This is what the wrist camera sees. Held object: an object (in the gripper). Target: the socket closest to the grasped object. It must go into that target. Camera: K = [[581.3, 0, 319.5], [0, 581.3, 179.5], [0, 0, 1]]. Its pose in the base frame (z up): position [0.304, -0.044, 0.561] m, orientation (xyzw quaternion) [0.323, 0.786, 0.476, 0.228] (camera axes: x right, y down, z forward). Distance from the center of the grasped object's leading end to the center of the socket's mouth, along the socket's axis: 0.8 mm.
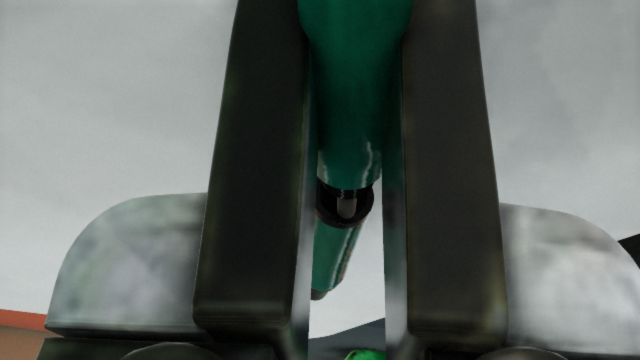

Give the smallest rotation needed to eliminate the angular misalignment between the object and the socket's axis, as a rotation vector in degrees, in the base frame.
[3, -4, -7]

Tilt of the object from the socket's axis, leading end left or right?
Right

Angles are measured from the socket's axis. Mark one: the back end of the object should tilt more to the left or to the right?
right

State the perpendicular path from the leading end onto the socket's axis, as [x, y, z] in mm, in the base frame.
[0.5, -0.4, -3.3]

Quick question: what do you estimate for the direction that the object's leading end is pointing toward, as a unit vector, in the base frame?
[0.71, 0.71, -0.06]

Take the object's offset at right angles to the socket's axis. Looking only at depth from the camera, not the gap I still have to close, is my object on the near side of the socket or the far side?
It's on the near side.

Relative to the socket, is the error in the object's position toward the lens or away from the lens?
Toward the lens

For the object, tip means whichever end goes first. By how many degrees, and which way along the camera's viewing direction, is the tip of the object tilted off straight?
7° away from the camera

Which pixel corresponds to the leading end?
(346, 210)

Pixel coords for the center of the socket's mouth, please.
(342, 194)

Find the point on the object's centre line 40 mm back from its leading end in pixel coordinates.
(351, 84)

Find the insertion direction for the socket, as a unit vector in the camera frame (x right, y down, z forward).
[-0.10, 0.47, 0.88]

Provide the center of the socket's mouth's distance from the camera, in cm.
10.3 cm

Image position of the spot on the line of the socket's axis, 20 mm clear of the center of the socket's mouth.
(360, 134)

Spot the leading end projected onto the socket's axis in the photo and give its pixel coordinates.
(343, 192)

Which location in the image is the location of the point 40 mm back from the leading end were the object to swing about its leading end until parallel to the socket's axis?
(394, 60)

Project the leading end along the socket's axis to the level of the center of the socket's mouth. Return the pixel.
(345, 212)

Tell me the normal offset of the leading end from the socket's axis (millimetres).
3.4 mm
